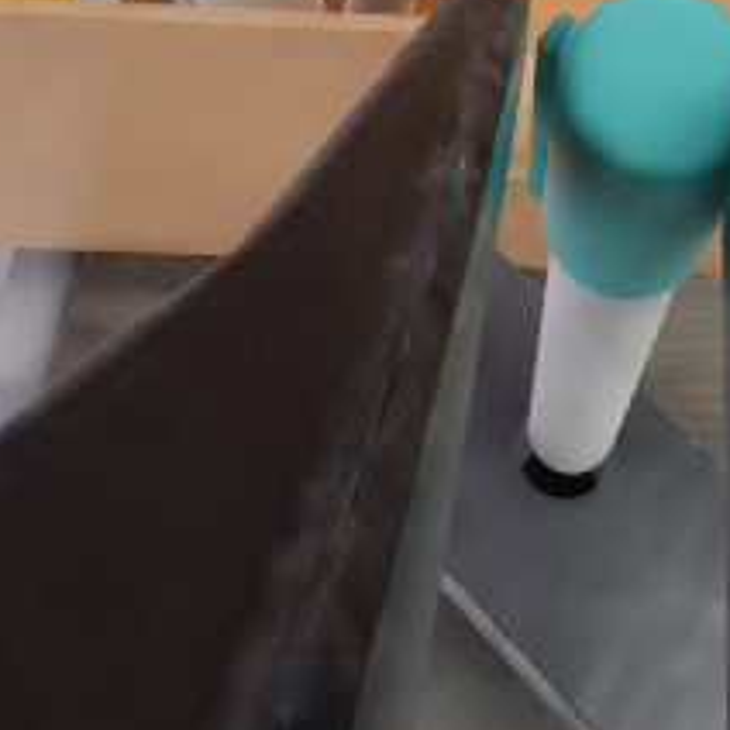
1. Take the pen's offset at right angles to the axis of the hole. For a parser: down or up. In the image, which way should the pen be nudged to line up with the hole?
down
